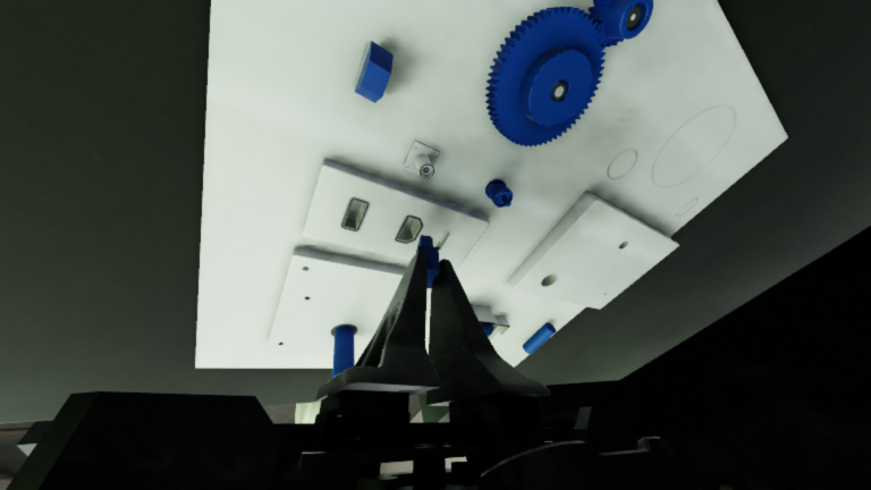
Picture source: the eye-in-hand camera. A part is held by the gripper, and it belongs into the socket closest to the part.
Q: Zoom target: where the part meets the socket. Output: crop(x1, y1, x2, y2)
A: crop(370, 170, 490, 290)
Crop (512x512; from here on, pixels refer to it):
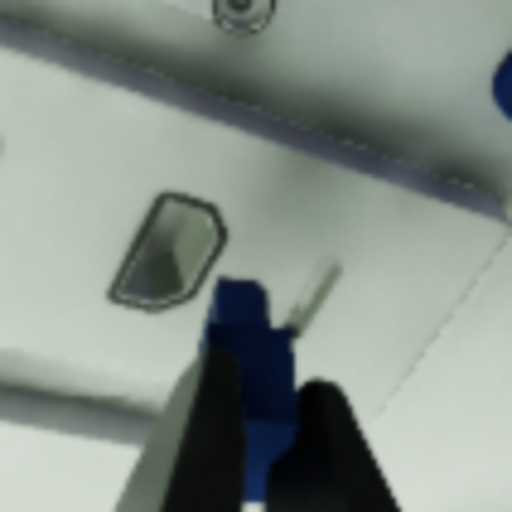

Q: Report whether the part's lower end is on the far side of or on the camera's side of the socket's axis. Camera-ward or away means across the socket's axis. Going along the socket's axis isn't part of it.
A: far side

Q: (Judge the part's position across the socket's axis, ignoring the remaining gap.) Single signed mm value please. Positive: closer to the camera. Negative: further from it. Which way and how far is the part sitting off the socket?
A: -3.2

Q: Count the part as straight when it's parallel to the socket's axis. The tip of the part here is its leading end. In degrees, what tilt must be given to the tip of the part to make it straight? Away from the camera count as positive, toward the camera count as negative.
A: +8.5°
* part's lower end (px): (233, 314)
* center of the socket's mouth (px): (171, 256)
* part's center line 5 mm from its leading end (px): (234, 340)
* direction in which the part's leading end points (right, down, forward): [-0.05, -0.78, 0.62]
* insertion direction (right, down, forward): [-0.24, -0.64, 0.73]
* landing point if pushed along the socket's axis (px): (215, 259)
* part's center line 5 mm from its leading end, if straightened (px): (240, 336)
